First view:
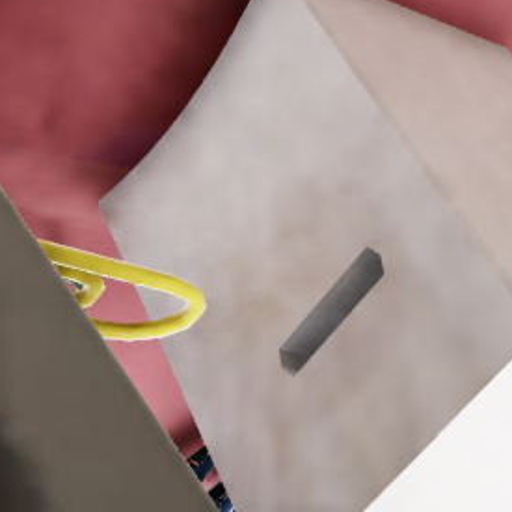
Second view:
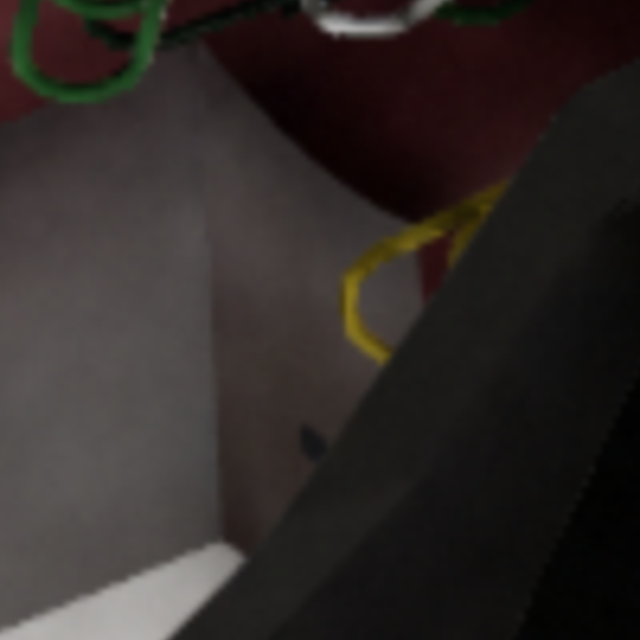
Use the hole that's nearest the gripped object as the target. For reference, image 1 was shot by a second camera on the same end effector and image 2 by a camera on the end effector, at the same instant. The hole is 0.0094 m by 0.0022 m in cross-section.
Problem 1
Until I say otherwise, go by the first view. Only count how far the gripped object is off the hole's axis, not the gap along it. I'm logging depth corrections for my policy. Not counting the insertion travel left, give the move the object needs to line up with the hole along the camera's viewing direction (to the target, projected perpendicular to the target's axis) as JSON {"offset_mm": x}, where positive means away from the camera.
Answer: {"offset_mm": -7}
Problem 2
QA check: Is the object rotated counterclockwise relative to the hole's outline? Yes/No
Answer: No
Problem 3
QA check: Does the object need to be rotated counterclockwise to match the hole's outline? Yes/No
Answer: Yes
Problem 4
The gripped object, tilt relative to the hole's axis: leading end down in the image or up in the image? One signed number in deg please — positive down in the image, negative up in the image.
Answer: 1
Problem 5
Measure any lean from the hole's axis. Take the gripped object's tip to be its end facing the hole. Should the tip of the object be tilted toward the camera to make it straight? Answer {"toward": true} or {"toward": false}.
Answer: {"toward": false}
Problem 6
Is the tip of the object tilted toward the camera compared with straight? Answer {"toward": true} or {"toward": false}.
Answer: {"toward": true}
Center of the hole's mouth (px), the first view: (329, 312)
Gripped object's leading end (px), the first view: (191, 321)
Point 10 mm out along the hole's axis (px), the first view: (192, 278)
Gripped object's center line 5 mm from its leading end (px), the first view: (122, 304)
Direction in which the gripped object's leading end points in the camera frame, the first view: [0.86, 0.27, 0.43]
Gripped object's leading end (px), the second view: (349, 337)
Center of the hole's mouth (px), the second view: (349, 473)
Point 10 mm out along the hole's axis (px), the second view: (509, 406)
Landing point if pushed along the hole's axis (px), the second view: (282, 367)
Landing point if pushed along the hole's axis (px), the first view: (246, 334)
